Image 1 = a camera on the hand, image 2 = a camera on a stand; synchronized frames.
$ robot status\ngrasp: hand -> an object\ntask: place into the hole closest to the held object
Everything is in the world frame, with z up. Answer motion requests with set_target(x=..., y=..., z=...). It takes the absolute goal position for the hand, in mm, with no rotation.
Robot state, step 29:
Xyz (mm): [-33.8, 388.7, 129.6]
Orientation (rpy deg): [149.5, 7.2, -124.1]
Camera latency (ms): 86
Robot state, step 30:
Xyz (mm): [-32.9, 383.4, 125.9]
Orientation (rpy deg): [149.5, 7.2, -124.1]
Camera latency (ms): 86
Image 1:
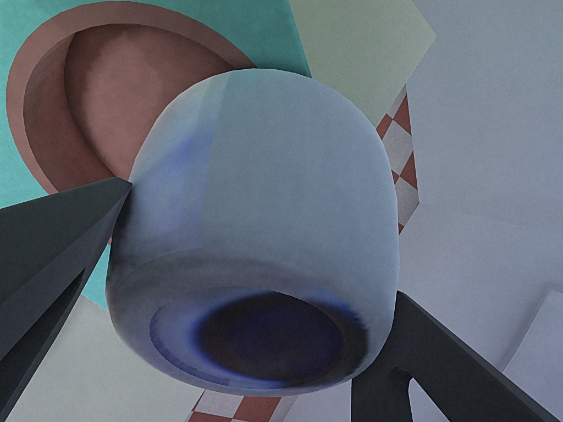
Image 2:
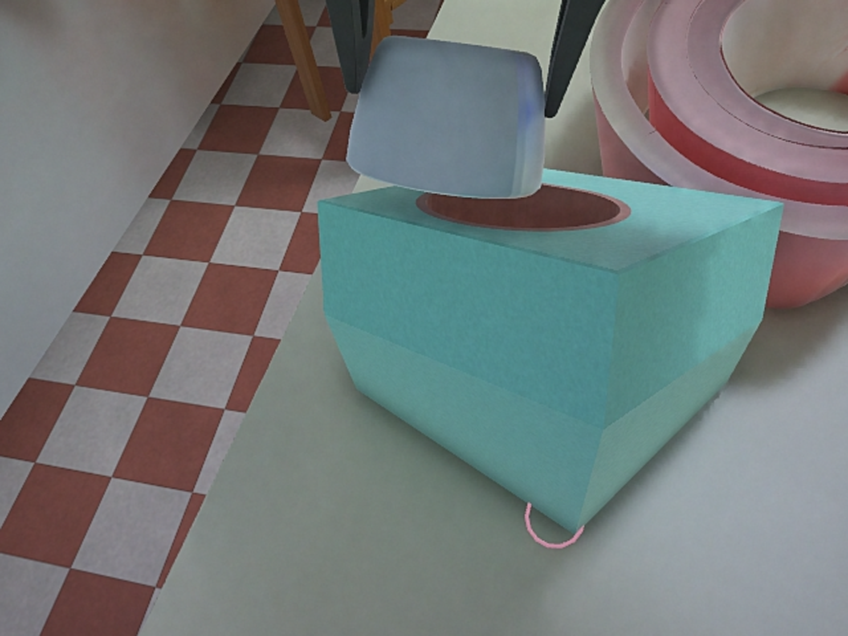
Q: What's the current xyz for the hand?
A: [-32.9, 383.4, 125.9]
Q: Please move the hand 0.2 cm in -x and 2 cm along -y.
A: set_target(x=-34.9, y=363.4, z=125.9)
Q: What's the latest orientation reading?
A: [149.5, 7.2, -124.1]
